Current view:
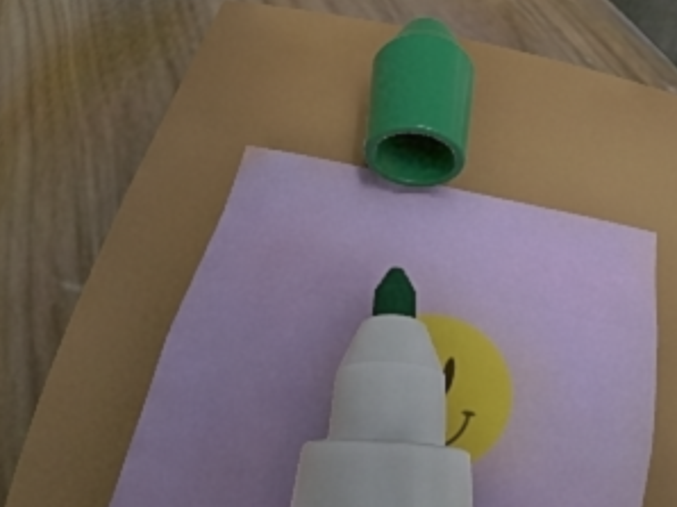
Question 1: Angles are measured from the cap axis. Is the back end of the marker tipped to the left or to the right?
right
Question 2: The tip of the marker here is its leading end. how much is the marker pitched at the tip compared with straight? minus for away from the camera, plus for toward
-3°
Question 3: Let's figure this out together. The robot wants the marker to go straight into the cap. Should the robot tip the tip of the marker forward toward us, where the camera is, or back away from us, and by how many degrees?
Forward toward us, 3 degrees.
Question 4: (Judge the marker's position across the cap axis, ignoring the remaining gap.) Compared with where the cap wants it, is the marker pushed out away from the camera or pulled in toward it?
Pulled in
